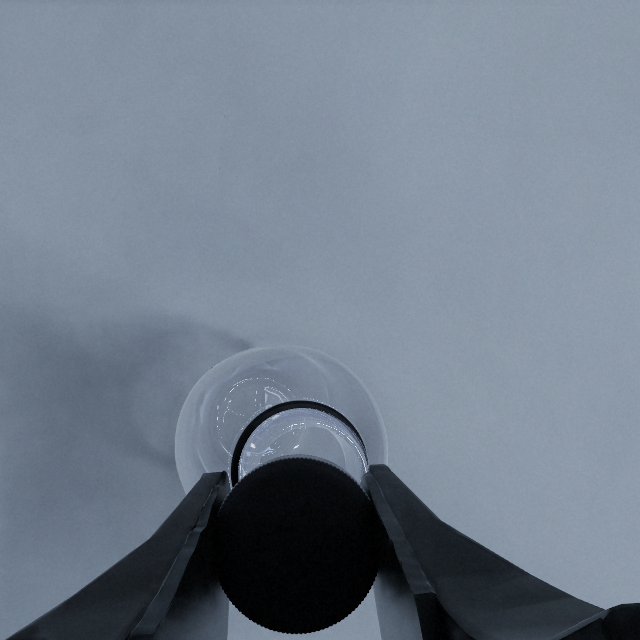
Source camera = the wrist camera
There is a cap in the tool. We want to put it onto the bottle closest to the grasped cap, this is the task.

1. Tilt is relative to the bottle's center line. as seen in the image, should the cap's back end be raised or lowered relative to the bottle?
it should be lowered.
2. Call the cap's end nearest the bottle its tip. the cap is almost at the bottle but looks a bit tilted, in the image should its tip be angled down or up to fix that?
its tip should be angled up.
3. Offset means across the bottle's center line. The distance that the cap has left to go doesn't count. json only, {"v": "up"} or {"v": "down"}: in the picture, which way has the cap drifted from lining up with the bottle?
{"v": "down"}
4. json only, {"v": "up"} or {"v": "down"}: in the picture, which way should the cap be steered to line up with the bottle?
{"v": "up"}
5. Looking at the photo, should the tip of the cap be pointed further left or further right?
It should be pointed further left.
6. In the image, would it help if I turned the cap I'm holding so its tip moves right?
No
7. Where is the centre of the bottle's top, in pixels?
(309, 481)
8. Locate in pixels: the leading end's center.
(298, 534)
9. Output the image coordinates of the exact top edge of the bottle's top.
(309, 418)
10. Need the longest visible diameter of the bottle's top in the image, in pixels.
126
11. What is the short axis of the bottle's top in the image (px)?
120
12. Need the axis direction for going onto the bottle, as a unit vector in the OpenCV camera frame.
[-0.15, 0.06, 0.99]
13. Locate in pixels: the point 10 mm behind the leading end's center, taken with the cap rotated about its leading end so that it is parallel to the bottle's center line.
(304, 547)
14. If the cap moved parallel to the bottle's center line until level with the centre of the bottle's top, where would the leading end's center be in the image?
(294, 526)
